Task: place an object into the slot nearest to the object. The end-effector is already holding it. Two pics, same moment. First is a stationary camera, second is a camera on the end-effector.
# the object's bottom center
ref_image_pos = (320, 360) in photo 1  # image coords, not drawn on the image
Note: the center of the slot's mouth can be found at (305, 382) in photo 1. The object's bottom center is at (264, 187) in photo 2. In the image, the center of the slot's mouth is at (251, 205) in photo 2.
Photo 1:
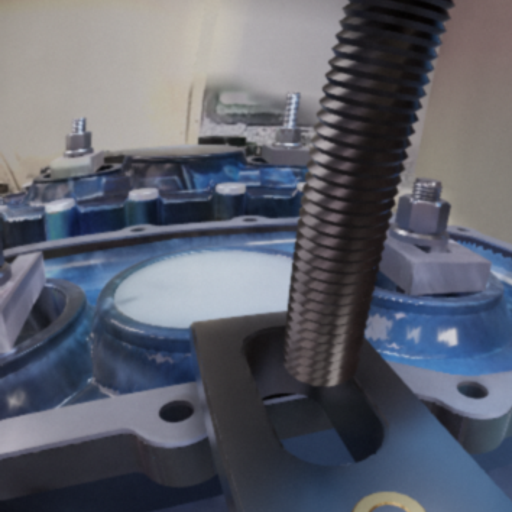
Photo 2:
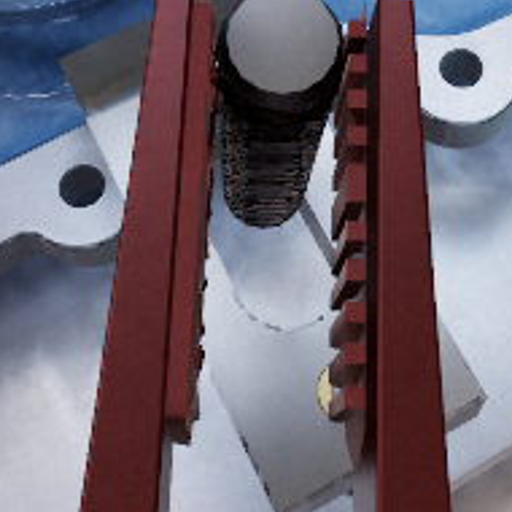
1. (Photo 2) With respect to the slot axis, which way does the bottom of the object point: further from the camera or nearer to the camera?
Further

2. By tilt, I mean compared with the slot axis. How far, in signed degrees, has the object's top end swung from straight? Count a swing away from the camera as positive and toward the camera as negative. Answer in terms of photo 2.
-10.4°

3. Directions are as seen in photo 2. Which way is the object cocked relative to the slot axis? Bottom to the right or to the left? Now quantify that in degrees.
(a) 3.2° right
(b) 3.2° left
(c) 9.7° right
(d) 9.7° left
b

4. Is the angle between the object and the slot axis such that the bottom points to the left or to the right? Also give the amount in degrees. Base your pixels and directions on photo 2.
Left, 3.2°

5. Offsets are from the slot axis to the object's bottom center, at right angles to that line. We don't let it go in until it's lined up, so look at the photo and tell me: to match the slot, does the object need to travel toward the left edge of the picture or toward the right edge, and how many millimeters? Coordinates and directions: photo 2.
Toward the left edge, 2.9 mm

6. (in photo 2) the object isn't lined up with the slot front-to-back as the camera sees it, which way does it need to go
forward, toward the camera

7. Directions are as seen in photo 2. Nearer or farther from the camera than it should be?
farther
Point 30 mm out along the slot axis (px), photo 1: (314, 232)
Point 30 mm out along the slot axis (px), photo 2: (237, 140)
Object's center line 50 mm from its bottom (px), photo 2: (272, 117)
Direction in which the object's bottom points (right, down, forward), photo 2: [-0.08, 0.33, 0.94]
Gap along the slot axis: 4.5 mm
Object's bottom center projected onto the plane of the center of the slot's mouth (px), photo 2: (265, 196)
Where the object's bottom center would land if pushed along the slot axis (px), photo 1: (319, 379)

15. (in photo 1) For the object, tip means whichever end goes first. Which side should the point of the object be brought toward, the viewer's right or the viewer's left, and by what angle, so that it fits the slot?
The viewer's right, 3.7°

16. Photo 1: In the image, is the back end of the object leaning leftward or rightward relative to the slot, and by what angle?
Rightward, 3.7°
